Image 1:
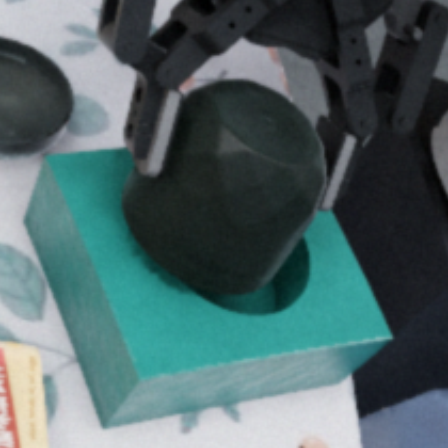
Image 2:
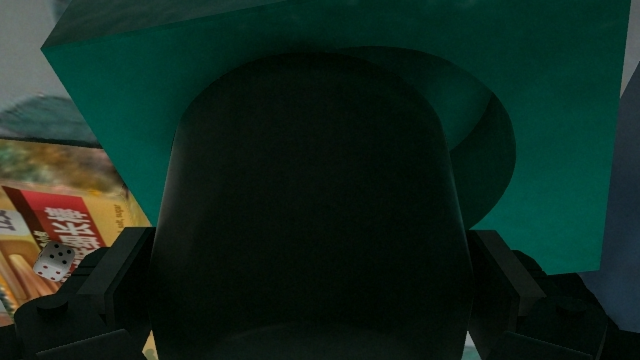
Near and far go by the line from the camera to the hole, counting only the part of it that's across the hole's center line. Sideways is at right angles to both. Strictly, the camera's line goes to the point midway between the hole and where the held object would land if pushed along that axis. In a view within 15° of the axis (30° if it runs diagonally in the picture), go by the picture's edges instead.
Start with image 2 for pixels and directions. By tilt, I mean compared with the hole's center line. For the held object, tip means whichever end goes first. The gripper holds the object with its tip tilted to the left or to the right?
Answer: The tip is tilted to the left.

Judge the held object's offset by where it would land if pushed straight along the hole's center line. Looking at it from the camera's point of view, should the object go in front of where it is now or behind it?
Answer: behind

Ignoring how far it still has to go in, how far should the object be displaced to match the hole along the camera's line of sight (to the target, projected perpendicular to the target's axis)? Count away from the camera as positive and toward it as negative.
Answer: +1.6 mm

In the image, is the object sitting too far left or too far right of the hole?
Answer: Left

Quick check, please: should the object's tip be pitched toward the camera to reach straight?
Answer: Yes

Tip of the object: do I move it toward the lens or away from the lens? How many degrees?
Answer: Toward the lens, 5°
